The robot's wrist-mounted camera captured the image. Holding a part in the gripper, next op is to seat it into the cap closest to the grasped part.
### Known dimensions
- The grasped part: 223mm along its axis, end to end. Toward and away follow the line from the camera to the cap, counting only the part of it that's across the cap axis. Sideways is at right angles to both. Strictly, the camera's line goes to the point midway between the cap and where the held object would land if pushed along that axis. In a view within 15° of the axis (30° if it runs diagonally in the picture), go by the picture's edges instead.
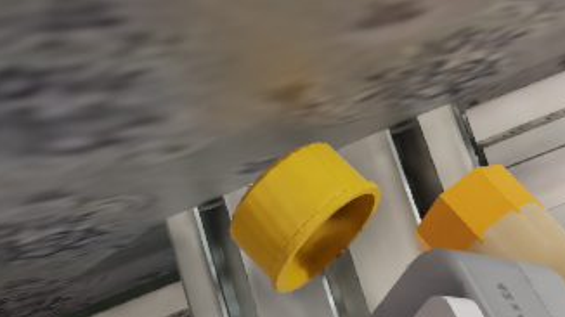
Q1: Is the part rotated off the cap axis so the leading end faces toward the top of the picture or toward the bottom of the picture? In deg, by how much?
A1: up, 5 degrees
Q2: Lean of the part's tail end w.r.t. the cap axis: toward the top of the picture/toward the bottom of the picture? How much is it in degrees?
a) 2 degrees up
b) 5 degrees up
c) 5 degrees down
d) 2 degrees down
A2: c
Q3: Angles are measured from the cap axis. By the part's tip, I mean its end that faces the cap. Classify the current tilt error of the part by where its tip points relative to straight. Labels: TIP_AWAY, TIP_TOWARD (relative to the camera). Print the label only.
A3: TIP_AWAY
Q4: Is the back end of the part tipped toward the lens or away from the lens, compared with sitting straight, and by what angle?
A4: Toward the lens, 9°
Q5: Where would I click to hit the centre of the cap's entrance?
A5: (330, 240)
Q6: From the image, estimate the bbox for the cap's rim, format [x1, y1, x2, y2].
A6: [282, 193, 374, 286]
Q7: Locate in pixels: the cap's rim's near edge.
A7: (314, 230)
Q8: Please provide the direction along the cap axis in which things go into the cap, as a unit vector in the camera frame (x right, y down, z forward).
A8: [-0.72, -0.63, 0.27]
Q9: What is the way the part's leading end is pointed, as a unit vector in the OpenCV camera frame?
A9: [-0.64, -0.64, 0.43]
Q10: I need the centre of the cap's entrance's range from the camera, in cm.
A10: 20.3 cm
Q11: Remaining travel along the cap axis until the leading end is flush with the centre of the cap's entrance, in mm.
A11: 16.8 mm
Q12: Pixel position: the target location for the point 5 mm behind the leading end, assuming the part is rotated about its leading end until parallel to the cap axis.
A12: (475, 221)
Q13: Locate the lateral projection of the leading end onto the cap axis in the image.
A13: (381, 290)
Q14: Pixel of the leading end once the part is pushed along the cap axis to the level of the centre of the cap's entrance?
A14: (407, 158)
